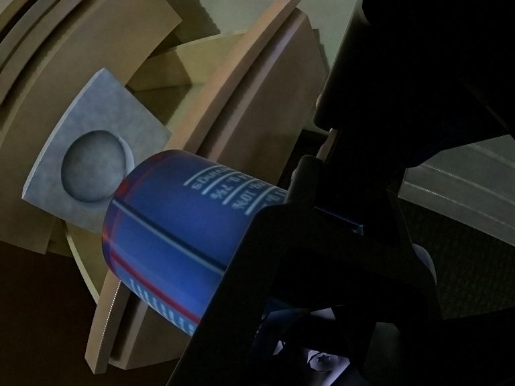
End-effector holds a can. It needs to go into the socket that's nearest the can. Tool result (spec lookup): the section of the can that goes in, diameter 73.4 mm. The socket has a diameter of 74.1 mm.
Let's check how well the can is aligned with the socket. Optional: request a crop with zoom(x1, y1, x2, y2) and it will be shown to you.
zoom(0, 90, 230, 320)
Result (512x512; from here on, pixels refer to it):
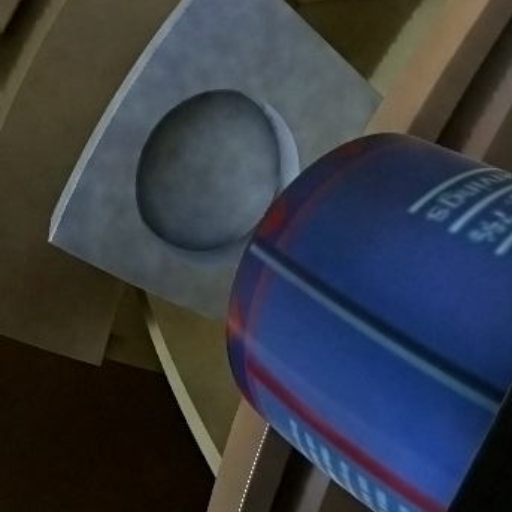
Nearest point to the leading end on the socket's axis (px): [356, 290]
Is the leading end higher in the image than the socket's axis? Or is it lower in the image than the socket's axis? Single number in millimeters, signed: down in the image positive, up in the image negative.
-0.3
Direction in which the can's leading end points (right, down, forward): [-0.88, -0.37, 0.29]
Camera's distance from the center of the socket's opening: 21.6 cm
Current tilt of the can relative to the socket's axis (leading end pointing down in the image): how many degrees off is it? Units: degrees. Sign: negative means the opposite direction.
-11
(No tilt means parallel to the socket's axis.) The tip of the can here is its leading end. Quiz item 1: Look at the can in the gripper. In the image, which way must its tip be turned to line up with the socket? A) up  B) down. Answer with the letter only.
B
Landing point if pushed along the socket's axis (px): [222, 181]
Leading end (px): [358, 287]
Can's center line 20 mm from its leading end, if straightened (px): [410, 324]
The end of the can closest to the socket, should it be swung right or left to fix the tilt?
It should be swung right.
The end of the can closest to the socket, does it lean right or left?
It leans left.
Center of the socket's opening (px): [220, 182]
